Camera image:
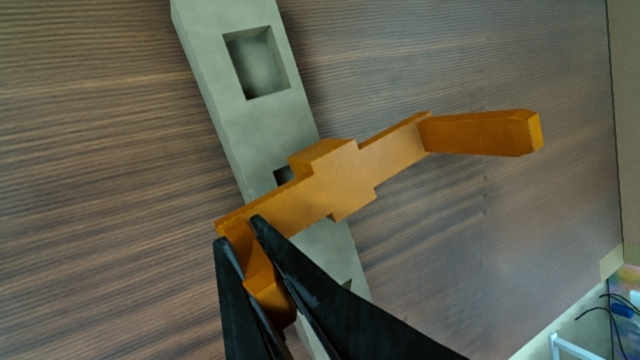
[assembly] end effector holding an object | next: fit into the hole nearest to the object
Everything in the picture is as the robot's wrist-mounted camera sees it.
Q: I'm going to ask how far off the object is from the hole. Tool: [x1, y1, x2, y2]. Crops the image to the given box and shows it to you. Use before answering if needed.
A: [230, 70, 500, 340]
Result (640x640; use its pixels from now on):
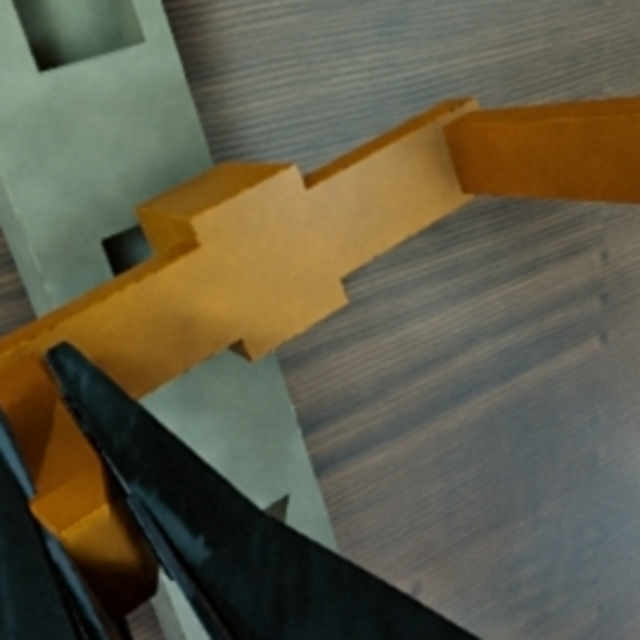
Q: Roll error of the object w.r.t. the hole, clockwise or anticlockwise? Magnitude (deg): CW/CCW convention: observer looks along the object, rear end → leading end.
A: Anticlockwise, 6°
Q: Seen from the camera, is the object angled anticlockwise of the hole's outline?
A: Yes
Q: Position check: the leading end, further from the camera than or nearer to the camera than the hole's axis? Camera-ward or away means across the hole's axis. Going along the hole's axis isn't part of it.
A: Further
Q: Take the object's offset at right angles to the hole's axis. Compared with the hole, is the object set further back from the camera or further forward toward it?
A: Further back
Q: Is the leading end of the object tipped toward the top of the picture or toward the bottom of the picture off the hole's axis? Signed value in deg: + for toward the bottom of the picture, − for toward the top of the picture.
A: -4
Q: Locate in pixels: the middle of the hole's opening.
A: (173, 284)
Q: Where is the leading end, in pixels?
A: (205, 244)
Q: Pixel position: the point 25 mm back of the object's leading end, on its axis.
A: (259, 259)
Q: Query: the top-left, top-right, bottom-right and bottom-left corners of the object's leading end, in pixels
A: (132, 207), (223, 161), (270, 277), (187, 325)
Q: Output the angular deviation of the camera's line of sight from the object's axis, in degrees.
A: 24°
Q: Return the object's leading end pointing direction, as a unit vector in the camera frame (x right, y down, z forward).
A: [-0.40, -0.13, 0.91]
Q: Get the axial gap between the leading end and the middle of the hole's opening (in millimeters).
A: 2 mm
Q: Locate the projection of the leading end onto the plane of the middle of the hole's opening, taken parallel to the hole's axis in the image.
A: (201, 244)
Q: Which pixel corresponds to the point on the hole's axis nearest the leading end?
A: (177, 285)
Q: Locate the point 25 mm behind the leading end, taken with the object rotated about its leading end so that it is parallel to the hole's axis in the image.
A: (263, 250)
